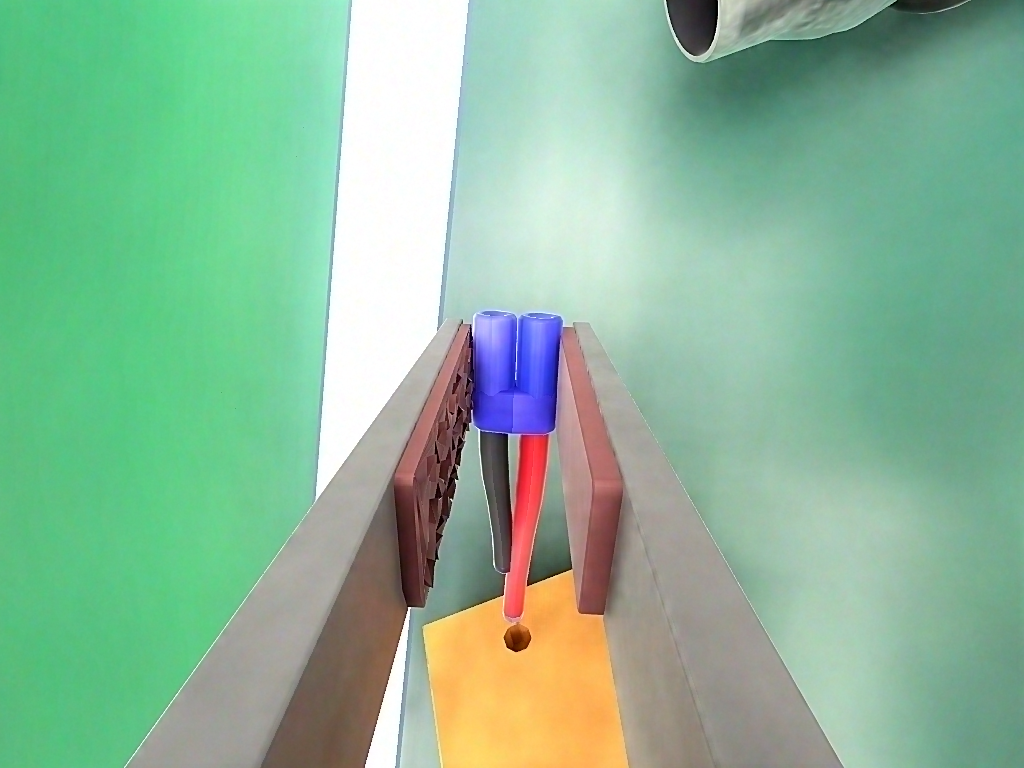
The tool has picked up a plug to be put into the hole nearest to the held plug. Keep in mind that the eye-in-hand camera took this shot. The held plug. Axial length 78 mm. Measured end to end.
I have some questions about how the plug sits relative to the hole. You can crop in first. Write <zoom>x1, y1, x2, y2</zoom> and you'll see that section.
<zoom>420, 510, 610, 700</zoom>
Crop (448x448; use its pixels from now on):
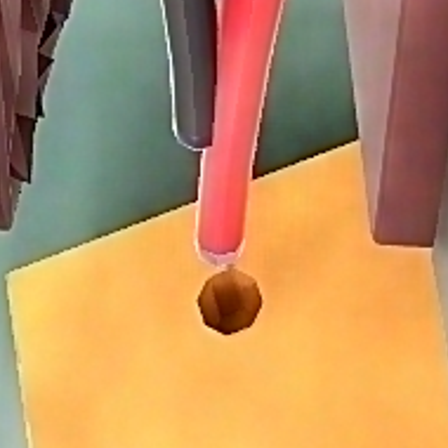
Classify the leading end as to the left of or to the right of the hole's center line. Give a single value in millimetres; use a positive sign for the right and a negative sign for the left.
0
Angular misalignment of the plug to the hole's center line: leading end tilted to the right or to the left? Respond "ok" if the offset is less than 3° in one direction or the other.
Left
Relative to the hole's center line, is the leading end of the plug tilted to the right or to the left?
Left
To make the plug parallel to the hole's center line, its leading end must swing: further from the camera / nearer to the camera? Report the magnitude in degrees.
14° further
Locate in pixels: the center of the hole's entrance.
(229, 300)
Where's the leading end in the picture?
(218, 258)
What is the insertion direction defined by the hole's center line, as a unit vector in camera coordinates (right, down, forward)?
[0.15, 0.80, 0.58]
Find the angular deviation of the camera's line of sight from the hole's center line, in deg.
26
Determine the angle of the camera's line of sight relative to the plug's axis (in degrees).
44
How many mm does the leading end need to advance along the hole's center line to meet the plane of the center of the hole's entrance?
10 mm
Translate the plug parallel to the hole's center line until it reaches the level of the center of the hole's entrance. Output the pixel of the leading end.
(232, 302)
